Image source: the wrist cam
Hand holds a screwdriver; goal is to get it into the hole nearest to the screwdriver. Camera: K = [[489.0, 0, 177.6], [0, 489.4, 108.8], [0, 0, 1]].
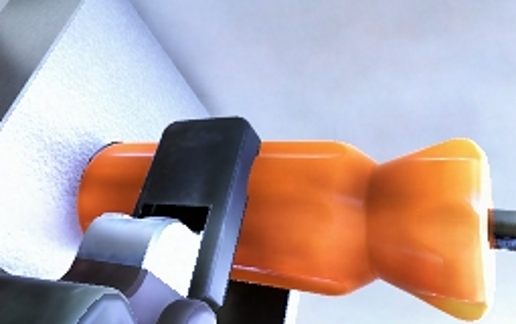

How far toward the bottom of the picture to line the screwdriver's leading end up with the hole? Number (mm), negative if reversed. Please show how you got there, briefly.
Leading end at (111, 198), hole at (118, 197)
Gap along the axis ≈ 3.0 mm
Pushed straight in, it lands at (103, 198)
Its miss has a component of 1.9 px toward the bottom of the picture
Scale that way ≈ 3.62 px/mm
Offset = 1.9 / 3.62 = 0.5 mm
=> -0.5

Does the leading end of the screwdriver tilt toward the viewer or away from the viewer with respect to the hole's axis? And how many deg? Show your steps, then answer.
If it were straight, the screwdriver would be seen about 47° from end-on
It's seen about 47° from end-on
Its tail end leans 47 - 47 = 0°
=> 0°

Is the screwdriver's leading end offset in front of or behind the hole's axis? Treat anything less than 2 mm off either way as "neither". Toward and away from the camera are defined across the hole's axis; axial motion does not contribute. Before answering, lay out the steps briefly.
Leading end at (111, 198), hole at (118, 197)
Gap along the axis ≈ 3.0 mm
Pushed straight in, it lands at (103, 198)
Its miss has a component of 15.6 px toward the viewer
Scale that way ≈ 2.45 px/mm
Offset = 15.6 / 2.45 = 6.4 mm
=> In front
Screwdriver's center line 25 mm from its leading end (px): (186, 204)
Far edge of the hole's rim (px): (153, 199)
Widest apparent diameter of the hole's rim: 114 px
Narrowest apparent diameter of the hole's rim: 76 px
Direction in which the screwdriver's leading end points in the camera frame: [-0.81, 0.05, 0.58]
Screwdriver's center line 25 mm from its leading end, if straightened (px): (186, 203)
